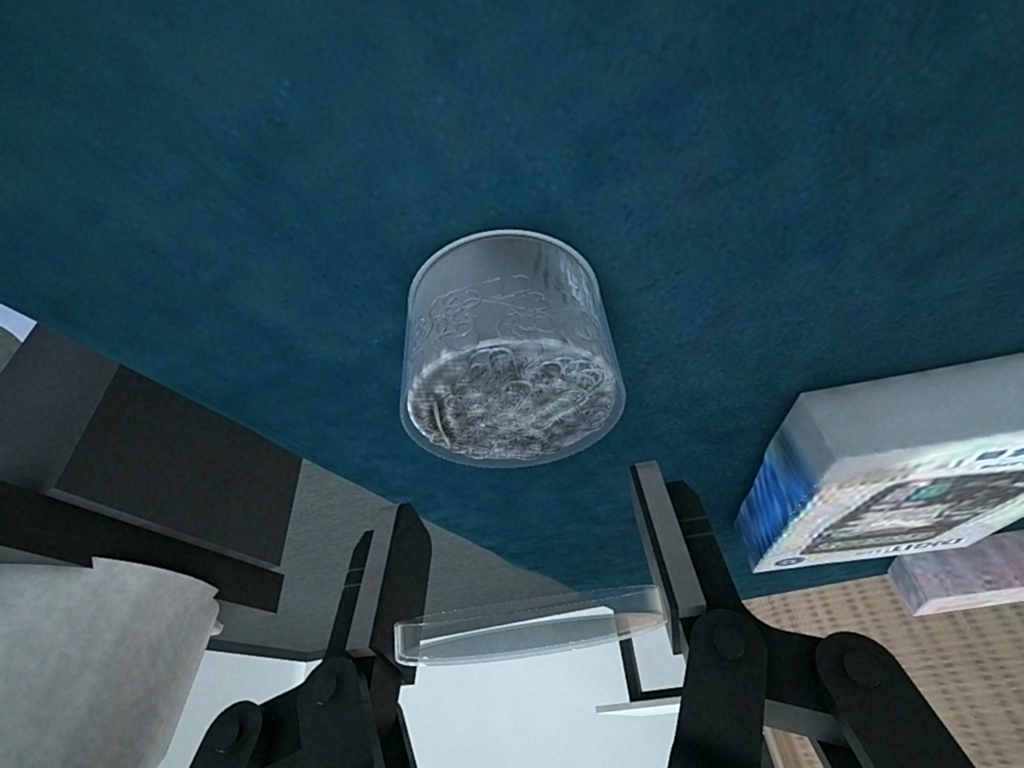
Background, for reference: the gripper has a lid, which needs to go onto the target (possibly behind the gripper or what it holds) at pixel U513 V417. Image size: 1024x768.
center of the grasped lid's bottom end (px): (528, 603)
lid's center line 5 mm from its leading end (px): (531, 627)
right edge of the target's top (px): (626, 407)
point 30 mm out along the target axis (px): (523, 530)

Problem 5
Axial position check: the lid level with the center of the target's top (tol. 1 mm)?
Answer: no
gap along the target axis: 42.0 mm
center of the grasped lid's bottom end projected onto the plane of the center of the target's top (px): (514, 443)
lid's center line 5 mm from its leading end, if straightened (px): (530, 627)

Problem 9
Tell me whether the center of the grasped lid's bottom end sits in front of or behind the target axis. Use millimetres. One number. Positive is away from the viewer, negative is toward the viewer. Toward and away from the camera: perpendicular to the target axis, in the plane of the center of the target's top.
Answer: 13.3

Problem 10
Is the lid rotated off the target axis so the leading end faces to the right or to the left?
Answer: left

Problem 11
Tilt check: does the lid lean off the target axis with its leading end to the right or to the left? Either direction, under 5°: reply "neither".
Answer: neither

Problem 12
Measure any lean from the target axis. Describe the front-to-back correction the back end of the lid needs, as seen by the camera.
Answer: Leaning toward the camera

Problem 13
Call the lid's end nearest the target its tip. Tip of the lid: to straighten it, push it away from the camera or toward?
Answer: Away
